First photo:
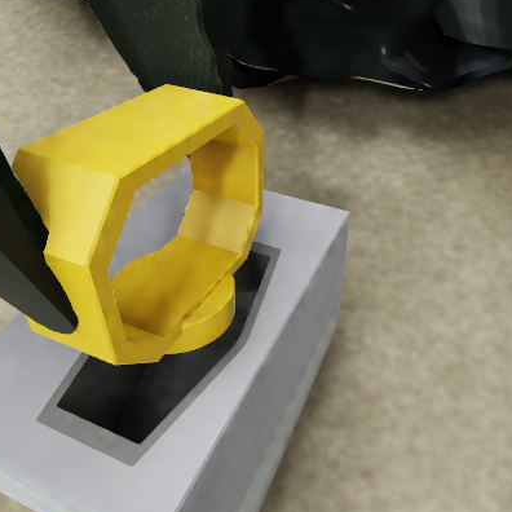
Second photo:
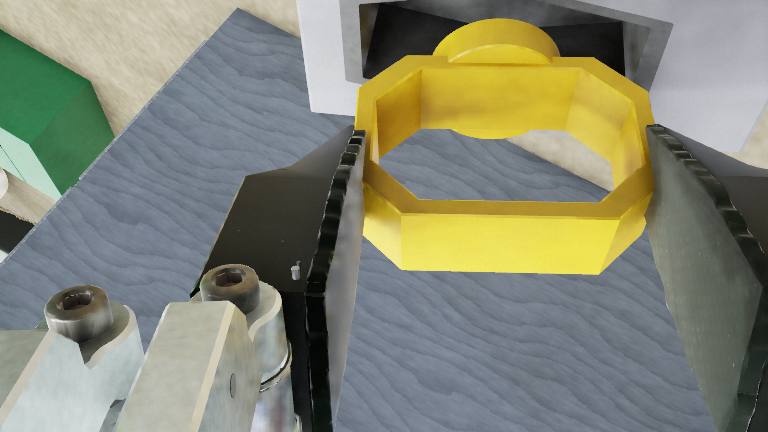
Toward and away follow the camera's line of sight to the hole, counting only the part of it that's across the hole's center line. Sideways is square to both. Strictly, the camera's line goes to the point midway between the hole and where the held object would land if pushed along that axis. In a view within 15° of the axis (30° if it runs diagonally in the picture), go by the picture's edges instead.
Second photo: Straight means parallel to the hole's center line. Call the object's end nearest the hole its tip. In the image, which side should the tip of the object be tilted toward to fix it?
Right

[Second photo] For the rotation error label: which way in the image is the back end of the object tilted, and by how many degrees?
Right, 6°

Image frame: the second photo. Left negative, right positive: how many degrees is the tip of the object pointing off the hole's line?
-6°
